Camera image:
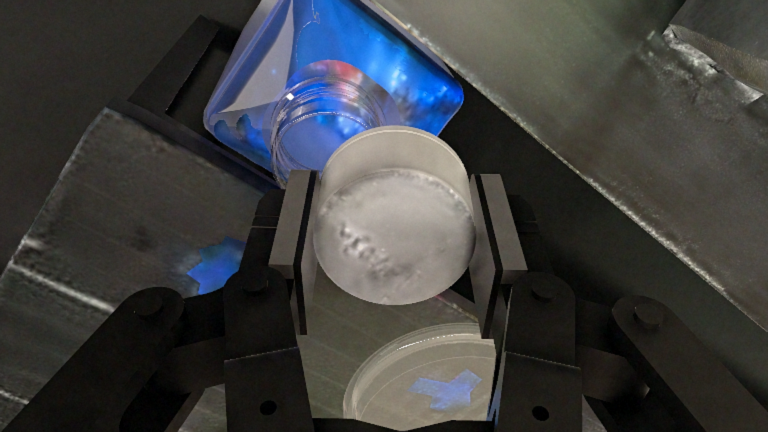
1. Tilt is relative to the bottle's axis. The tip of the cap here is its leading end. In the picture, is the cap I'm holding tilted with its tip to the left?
No

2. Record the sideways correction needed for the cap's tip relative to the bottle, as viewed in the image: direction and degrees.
Left, 6°

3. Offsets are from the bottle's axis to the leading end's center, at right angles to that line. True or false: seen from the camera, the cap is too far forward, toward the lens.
False

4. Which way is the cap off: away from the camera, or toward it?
away

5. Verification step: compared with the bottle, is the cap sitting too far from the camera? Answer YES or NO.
YES

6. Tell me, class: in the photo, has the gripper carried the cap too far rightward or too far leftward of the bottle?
It has carried it too far rightward.

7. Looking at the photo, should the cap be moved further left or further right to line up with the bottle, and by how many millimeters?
Further left, 17.0 mm
